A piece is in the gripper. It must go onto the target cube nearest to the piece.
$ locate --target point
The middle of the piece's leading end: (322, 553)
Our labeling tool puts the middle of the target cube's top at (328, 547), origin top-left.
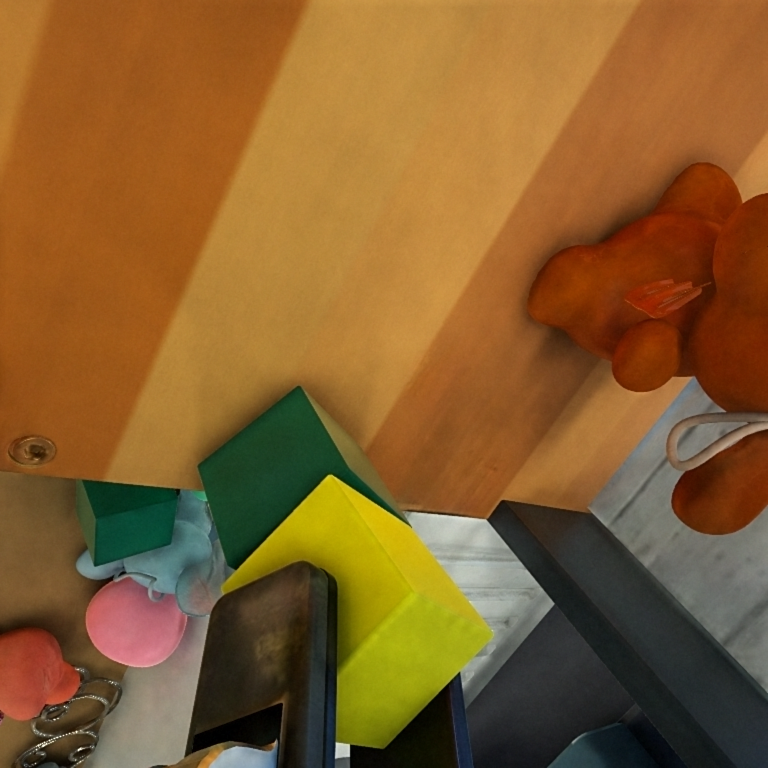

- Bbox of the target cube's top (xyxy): [224, 468, 415, 613]
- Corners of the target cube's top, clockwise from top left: (224, 567), (349, 468), (415, 530), (310, 613)
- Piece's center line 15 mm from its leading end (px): (356, 612)
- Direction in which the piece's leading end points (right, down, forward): [-0.48, -0.48, 0.73]
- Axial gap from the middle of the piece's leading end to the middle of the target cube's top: 1.9 mm
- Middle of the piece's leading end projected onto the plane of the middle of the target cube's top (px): (319, 546)
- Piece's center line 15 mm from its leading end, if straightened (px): (352, 617)

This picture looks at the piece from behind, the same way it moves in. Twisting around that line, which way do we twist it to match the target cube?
Clockwise.

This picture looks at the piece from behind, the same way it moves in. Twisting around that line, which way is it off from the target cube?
Counterclockwise.

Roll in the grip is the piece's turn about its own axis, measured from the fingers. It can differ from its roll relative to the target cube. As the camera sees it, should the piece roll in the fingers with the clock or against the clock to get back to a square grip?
with the clock

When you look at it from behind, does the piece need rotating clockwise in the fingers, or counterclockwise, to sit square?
clockwise

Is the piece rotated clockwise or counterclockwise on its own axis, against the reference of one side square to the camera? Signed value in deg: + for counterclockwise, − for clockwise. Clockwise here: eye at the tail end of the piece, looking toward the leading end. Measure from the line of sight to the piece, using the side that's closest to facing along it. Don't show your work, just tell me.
+21

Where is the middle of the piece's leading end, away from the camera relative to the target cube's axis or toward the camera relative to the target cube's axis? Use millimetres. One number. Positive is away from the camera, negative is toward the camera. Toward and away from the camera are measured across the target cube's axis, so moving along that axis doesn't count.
-1.6

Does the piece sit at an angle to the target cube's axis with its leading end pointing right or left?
Left

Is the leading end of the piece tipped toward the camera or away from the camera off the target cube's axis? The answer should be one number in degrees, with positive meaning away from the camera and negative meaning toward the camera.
+2

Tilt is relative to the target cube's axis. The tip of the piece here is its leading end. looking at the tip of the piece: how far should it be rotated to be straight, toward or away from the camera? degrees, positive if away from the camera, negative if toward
-2°
